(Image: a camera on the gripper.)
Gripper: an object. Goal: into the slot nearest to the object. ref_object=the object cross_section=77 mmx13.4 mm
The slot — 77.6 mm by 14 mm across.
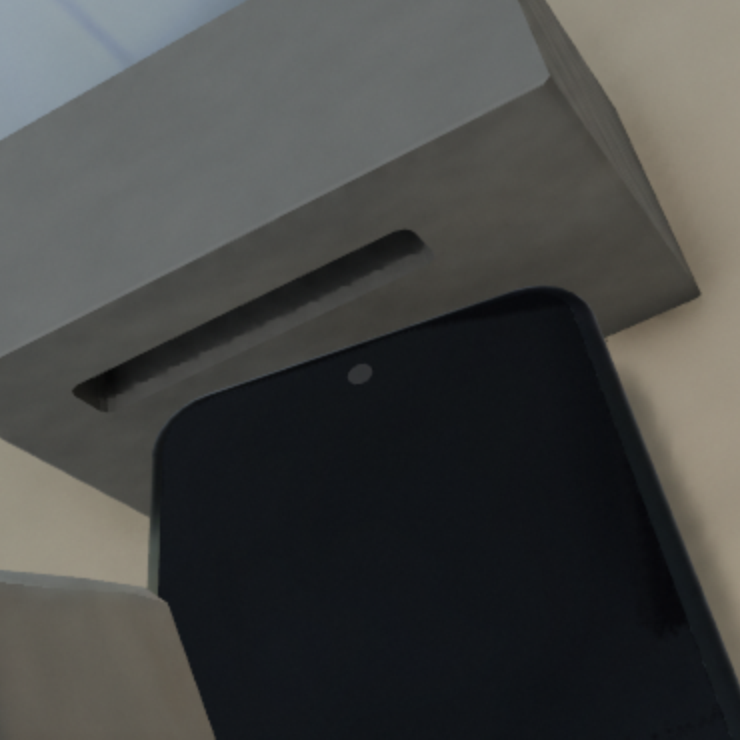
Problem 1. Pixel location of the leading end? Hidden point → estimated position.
(368, 363)
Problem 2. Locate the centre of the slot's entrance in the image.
(247, 326)
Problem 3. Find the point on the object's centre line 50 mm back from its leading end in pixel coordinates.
(408, 612)
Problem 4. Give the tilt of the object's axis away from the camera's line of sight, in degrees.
43°
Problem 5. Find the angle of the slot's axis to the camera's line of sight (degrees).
57°
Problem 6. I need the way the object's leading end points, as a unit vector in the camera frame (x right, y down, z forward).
[-0.03, -0.52, 0.85]
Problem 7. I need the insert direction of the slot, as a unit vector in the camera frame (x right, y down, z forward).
[-0.15, -0.73, 0.67]
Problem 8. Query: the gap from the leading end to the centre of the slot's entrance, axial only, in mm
23.8 mm
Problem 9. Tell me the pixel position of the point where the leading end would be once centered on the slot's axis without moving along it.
(267, 436)
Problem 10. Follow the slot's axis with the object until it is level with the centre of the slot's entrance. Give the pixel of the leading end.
(340, 252)
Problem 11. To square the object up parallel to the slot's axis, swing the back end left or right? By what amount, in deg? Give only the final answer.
right, 4°
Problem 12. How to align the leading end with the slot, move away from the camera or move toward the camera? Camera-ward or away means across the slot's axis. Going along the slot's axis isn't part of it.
away
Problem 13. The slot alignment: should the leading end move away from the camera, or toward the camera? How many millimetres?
away, 17.8 mm
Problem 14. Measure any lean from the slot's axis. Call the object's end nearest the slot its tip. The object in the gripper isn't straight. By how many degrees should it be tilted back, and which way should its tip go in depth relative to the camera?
17°, tip toward the camera
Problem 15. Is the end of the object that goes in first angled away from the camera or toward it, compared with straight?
away
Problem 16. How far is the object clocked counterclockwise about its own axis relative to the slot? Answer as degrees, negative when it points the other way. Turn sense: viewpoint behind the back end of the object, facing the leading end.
-10
